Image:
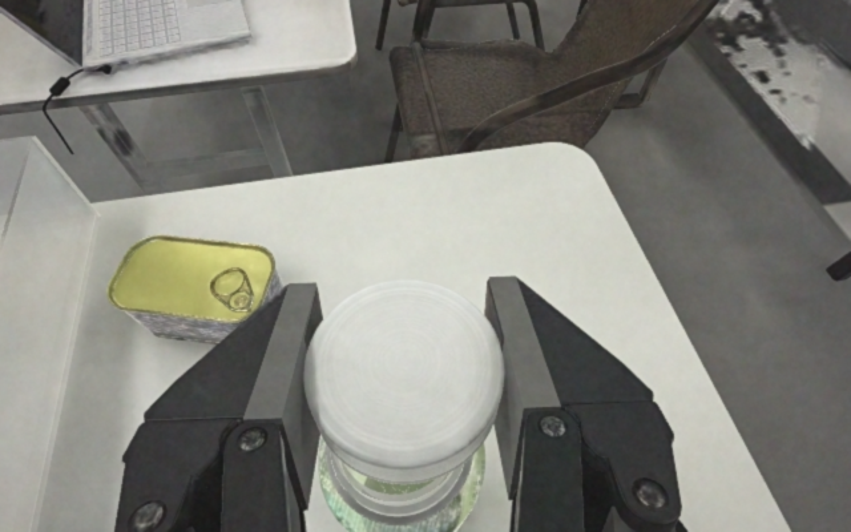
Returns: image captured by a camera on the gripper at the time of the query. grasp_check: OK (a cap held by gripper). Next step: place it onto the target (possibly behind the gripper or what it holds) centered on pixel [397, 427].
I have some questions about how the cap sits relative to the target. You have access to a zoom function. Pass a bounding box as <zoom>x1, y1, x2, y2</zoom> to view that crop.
<zoom>250, 212, 570, 532</zoom>
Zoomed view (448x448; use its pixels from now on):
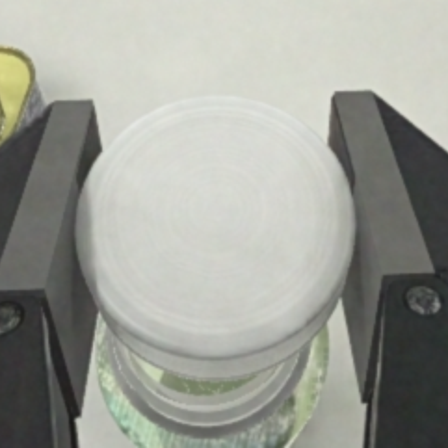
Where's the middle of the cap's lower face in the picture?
(218, 240)
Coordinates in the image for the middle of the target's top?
(205, 301)
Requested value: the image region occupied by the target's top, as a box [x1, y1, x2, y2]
[111, 212, 299, 406]
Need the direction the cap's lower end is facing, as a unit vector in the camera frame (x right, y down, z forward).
[-0.01, 0.58, 0.81]
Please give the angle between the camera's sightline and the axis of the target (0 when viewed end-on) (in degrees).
14
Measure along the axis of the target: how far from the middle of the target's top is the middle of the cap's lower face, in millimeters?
Can't tell exactly from nearly end-on: roughly 21 to 35 mm. A look from the side would settle it.
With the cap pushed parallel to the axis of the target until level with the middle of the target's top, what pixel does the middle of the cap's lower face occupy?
(222, 289)
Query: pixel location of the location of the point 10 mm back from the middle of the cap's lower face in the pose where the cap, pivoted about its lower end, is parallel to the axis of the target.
(216, 217)
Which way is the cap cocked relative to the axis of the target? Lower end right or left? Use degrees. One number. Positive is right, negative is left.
0
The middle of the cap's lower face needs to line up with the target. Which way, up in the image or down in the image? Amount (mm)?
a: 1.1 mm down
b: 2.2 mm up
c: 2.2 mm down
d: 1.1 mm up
c
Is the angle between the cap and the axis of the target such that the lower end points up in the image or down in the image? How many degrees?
3 degrees down
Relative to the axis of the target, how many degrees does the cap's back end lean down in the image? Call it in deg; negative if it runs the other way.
-3
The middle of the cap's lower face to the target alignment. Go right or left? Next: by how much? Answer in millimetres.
3.1 mm left
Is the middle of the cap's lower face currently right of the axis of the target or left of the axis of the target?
right
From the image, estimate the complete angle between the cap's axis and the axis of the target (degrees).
3
